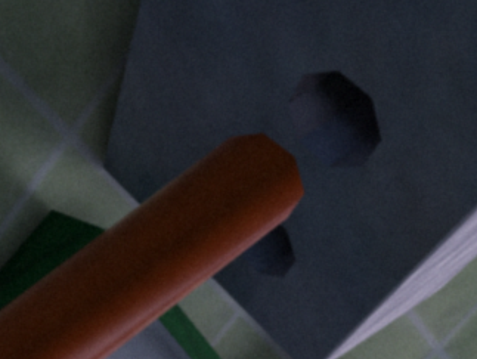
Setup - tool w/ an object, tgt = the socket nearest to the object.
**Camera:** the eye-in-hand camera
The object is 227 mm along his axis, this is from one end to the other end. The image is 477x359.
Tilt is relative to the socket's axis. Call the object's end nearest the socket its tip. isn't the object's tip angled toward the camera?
no
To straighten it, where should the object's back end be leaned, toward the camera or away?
It should be leaned away from the camera.
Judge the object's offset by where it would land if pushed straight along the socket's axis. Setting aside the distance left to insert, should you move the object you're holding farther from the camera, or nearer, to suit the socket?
Farther
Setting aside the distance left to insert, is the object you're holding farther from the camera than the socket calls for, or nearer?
Nearer
